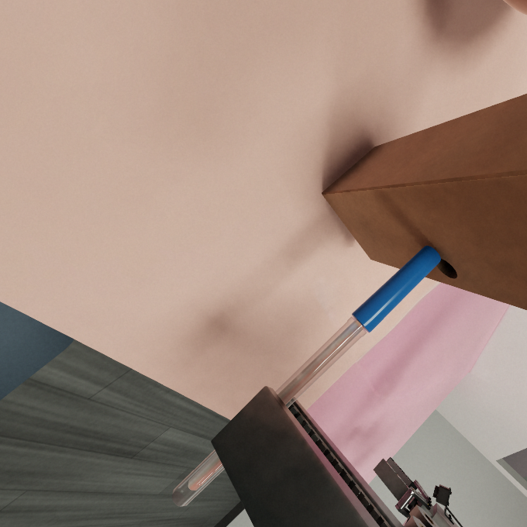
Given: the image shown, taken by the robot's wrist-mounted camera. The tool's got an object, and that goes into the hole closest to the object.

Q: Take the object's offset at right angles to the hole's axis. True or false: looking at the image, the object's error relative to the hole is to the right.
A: False

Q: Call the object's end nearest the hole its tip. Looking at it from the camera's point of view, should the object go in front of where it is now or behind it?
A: behind

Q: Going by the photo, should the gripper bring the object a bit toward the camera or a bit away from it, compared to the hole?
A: A bit away from the camera, 3 mm.
